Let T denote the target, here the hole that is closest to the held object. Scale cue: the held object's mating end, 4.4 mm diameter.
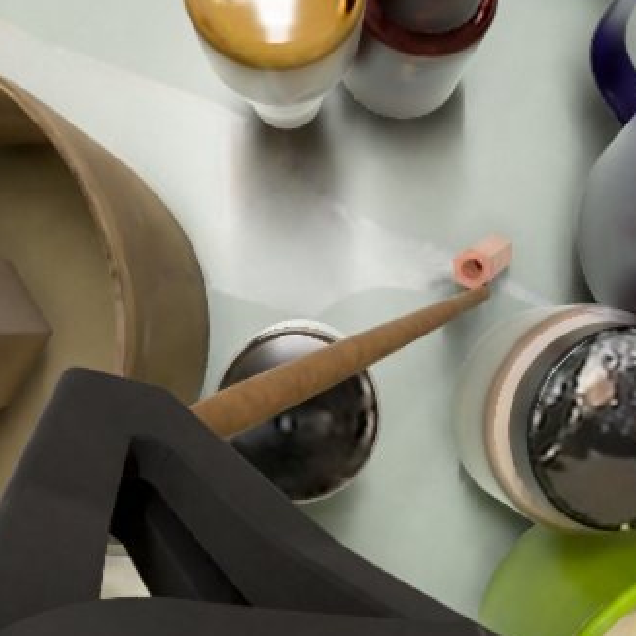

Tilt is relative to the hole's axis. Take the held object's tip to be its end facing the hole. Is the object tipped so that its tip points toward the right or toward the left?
Its tip points toward the right.

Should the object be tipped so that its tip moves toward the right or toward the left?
Its tip should move toward the left.

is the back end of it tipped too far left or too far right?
left

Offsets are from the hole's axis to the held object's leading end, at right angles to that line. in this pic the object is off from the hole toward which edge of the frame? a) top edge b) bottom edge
b

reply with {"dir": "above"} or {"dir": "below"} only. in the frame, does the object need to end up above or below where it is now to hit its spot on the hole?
{"dir": "above"}

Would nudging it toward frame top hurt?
No

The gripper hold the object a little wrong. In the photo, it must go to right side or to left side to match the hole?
Left side
